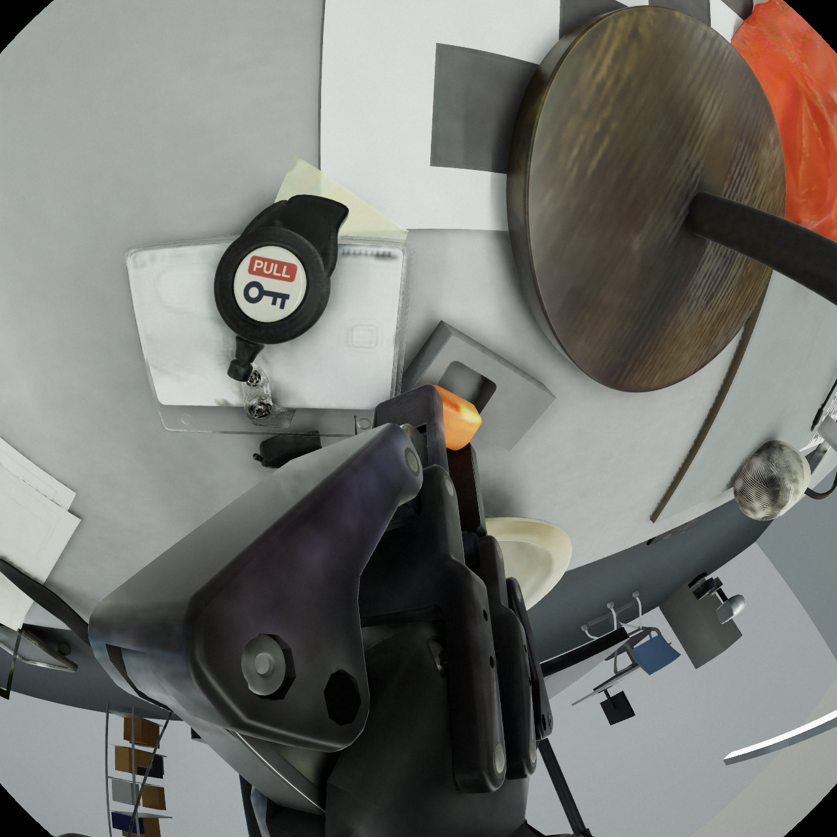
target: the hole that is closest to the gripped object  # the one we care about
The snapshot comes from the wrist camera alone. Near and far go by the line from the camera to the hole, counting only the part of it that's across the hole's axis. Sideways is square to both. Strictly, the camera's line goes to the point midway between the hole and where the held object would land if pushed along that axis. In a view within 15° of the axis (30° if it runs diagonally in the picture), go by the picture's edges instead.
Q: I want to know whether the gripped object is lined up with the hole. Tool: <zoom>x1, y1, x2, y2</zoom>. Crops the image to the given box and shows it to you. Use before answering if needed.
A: <zoom>320, 280, 540, 500</zoom>
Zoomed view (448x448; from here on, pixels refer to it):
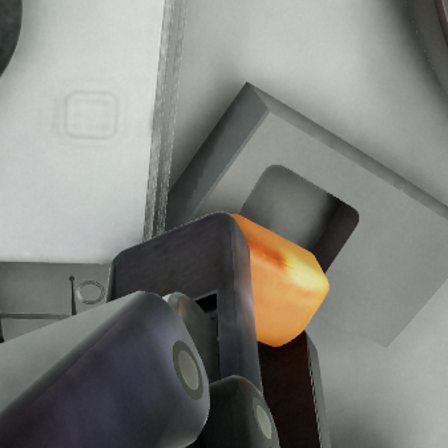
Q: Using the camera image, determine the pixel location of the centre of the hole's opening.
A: [294, 228]
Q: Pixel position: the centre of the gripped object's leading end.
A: [249, 262]
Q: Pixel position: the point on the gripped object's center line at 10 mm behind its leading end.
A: [267, 296]
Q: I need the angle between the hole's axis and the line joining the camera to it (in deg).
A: 40
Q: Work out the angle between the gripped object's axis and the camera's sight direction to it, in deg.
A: 40
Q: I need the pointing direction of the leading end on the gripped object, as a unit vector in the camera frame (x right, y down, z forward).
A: [-0.25, -0.59, 0.77]
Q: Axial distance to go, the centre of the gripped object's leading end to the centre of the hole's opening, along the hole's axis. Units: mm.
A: 1 mm
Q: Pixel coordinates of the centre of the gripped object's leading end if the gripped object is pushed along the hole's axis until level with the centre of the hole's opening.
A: [248, 260]
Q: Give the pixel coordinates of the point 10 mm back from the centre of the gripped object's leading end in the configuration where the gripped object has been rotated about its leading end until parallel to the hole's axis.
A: [267, 297]
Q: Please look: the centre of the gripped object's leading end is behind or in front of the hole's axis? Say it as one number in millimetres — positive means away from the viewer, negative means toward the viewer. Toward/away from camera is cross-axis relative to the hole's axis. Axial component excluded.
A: +1
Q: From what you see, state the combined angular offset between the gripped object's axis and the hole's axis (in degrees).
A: 0
